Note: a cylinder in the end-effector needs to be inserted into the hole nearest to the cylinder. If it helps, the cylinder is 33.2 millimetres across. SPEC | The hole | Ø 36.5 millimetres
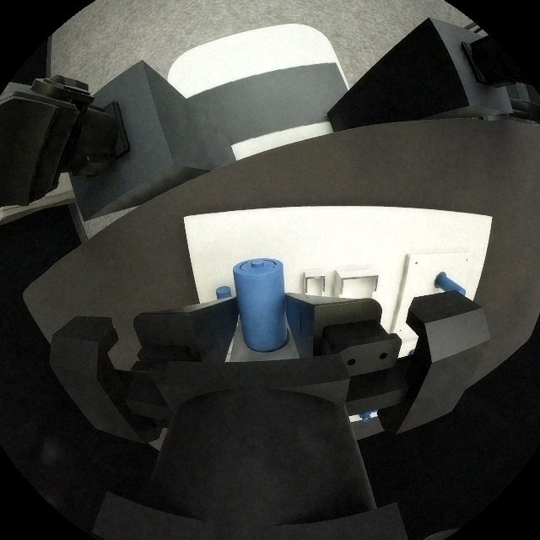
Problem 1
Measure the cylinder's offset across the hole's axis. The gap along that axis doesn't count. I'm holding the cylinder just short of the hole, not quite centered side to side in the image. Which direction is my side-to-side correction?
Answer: Rightward.

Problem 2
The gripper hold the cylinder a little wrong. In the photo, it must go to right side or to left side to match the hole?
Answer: Right side

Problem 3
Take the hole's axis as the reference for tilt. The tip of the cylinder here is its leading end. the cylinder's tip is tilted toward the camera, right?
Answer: yes

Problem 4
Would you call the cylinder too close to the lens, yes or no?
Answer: Yes
